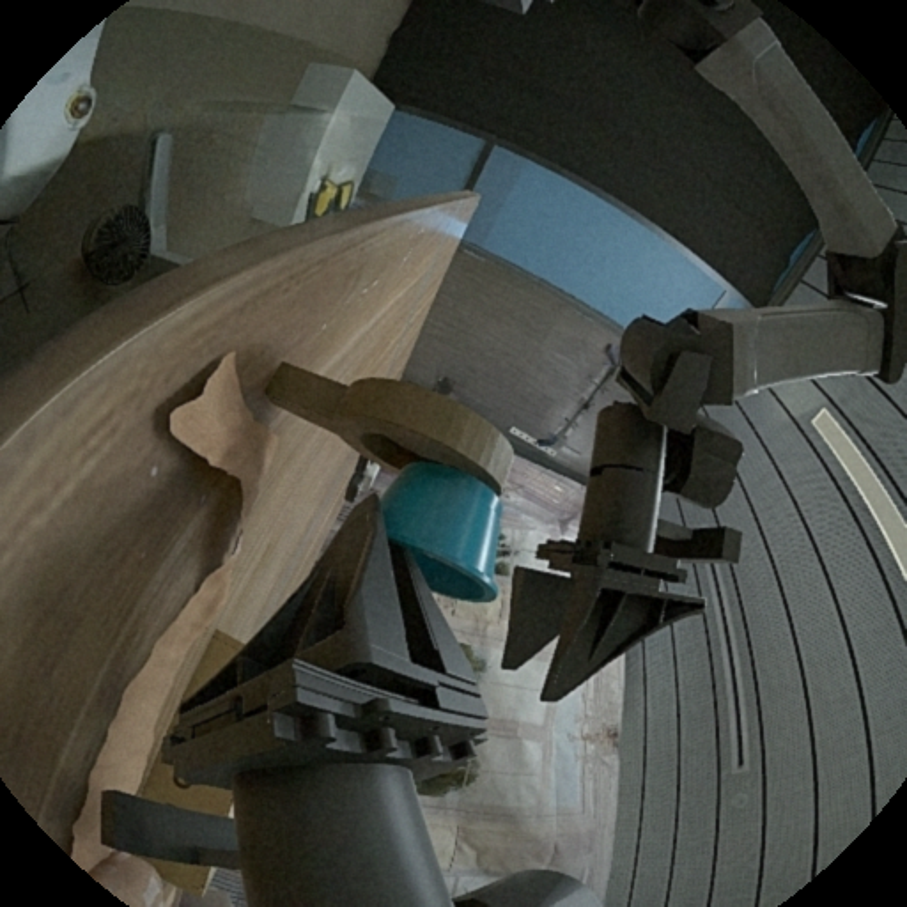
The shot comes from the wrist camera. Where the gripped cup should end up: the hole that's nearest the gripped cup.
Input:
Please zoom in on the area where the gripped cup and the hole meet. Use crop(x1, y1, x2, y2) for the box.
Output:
crop(320, 330, 620, 630)
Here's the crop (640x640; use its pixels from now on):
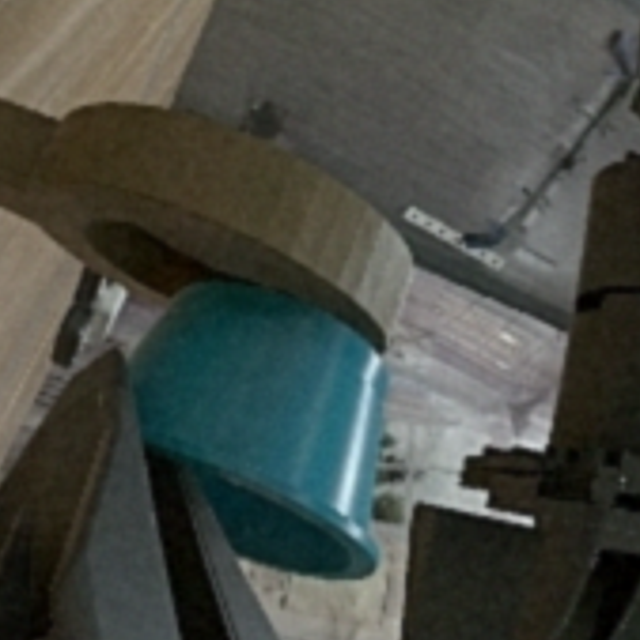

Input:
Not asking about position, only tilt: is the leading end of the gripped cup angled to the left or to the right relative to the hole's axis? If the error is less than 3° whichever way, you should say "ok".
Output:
ok

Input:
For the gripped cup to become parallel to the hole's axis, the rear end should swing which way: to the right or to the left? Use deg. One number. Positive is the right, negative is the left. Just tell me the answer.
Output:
+1

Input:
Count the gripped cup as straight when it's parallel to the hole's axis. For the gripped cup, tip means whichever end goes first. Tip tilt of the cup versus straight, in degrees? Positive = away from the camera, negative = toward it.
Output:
+13°

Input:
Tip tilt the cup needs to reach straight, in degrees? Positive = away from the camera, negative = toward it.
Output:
-13°
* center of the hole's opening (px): [198, 283]
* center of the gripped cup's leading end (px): [277, 350]
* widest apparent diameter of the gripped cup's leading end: 233 px
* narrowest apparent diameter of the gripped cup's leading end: 99 px
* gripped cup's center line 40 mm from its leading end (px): [212, 504]
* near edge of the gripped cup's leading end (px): [306, 302]
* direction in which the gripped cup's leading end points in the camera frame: [0.34, -0.79, 0.51]
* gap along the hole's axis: 8 mm
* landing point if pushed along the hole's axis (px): [289, 319]
